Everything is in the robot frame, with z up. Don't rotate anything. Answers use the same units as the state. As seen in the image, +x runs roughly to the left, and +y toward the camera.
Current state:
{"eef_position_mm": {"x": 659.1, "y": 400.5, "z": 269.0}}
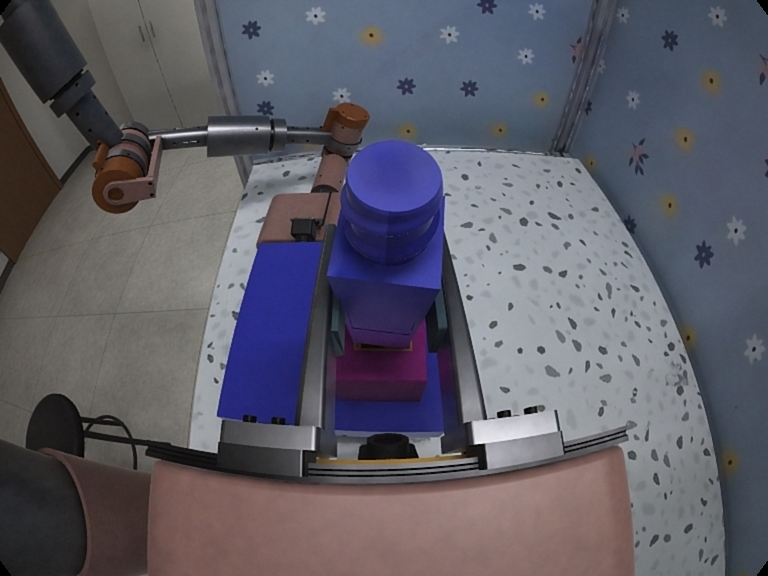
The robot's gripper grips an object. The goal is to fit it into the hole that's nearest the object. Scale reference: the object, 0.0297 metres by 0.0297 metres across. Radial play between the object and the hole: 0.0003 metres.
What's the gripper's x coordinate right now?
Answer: 659.1 mm
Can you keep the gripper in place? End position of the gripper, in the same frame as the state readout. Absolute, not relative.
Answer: {"x": 659.1, "y": 400.5, "z": 269.0}
